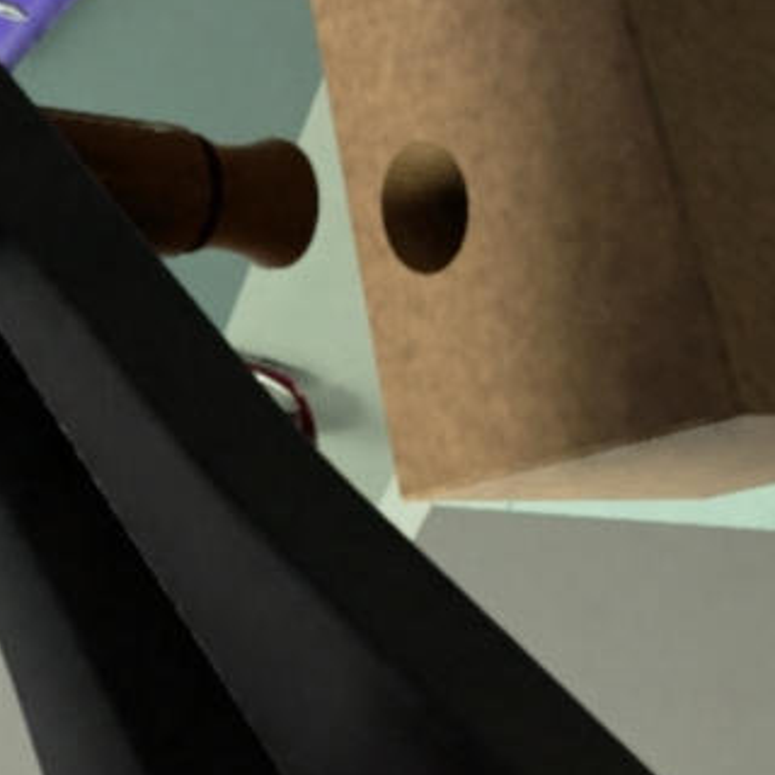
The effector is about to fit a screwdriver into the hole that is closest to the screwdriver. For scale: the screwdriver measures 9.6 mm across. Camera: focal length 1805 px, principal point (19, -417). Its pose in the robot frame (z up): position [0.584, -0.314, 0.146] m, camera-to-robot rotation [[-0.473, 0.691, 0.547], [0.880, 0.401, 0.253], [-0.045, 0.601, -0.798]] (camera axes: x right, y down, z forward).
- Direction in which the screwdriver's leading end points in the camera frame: [0.86, 0.25, 0.45]

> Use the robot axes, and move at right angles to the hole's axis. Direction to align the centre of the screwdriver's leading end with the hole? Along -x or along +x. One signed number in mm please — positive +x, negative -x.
+7.6
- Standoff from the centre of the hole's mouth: 22.5 mm

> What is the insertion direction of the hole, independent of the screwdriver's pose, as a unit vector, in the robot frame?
[0.00, 0.96, -0.27]
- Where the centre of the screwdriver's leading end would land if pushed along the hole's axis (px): (502, 223)
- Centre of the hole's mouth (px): (423, 206)
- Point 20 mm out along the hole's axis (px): (236, 189)

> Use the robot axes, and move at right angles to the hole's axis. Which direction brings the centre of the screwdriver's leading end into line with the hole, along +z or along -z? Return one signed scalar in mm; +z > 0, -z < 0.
-5.4

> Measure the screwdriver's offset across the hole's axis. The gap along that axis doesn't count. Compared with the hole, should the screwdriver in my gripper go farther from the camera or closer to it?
It should go farther from the camera.

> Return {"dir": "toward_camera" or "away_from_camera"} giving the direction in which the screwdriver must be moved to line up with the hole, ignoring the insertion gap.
{"dir": "away_from_camera"}
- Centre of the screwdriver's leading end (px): (284, 204)

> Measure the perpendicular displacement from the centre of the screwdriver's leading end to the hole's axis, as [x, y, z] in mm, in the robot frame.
[7.6, -1.5, -5.4]
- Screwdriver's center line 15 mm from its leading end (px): (120, 184)

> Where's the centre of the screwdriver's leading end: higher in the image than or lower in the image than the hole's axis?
Lower

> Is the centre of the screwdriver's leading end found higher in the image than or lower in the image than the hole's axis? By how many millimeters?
Lower, 0.8 mm
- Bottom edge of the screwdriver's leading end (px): (280, 271)
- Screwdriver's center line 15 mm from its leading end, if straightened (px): (119, 189)

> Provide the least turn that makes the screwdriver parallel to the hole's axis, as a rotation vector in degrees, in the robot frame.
[-1, 0, 1]
